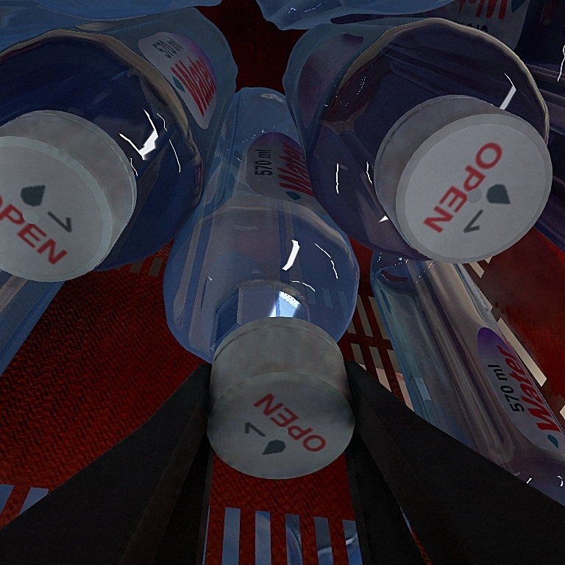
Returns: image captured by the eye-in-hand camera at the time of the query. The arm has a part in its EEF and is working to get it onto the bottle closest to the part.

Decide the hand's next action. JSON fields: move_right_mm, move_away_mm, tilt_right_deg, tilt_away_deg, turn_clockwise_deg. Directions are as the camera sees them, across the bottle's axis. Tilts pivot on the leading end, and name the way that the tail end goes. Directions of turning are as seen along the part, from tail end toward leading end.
{"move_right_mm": -3.8, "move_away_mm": -0.3, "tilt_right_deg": 0, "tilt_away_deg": 2, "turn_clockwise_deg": 0}

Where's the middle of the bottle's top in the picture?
x=261, y=361

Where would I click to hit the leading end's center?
x=277, y=371

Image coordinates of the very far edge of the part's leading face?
x=278, y=419

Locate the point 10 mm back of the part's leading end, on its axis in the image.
x=279, y=399

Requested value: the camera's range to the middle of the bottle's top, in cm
12.0 cm

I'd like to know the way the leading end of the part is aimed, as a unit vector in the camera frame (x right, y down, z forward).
[-0.05, -0.48, 0.87]

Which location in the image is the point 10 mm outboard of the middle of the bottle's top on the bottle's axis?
x=262, y=390

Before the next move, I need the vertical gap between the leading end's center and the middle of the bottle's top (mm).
3

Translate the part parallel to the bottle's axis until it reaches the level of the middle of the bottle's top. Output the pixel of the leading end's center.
x=277, y=361

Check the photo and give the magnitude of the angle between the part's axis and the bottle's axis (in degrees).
2
